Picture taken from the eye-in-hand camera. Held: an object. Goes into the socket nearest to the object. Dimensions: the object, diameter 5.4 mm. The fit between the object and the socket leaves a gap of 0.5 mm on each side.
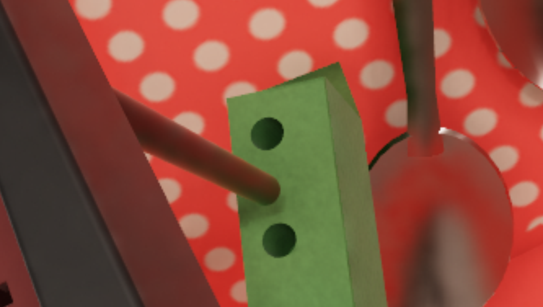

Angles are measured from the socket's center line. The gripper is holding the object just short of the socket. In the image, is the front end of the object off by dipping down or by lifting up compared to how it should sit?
up
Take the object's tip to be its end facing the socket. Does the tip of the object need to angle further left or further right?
Further right
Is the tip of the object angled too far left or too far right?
Too far left
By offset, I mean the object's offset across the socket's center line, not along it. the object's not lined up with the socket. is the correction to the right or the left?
to the left
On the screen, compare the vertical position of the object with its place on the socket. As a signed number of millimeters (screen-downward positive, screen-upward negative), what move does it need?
+6 mm
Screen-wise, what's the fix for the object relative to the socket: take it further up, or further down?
Take it further down on the screen.
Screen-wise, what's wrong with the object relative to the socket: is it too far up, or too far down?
It's too far up on the screen.
